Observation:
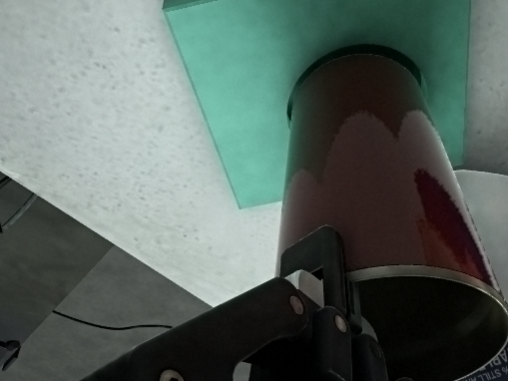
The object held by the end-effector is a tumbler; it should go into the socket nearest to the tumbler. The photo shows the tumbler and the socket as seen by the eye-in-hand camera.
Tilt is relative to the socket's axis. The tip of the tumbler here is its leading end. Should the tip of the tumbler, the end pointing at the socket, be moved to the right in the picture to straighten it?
No
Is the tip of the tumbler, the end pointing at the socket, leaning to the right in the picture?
Yes
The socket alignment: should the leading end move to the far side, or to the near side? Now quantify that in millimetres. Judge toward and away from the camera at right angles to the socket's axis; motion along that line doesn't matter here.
3 mm to the far side
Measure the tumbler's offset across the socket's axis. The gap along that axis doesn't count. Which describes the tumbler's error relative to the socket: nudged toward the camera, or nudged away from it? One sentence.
It's nudged toward the camera.
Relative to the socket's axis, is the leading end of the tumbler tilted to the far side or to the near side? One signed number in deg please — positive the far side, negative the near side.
-1
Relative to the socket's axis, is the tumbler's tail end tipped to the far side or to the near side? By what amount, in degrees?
1 deg to the far side
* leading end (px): (356, 111)
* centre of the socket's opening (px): (357, 111)
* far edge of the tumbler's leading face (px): (370, 158)
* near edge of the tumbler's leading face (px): (341, 55)
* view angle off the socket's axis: 35 deg
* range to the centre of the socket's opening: 30.2 cm
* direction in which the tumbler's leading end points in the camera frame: [-0.02, -0.77, 0.63]
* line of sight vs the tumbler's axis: 37 deg
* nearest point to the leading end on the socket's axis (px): (358, 116)
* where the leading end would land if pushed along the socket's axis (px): (355, 106)
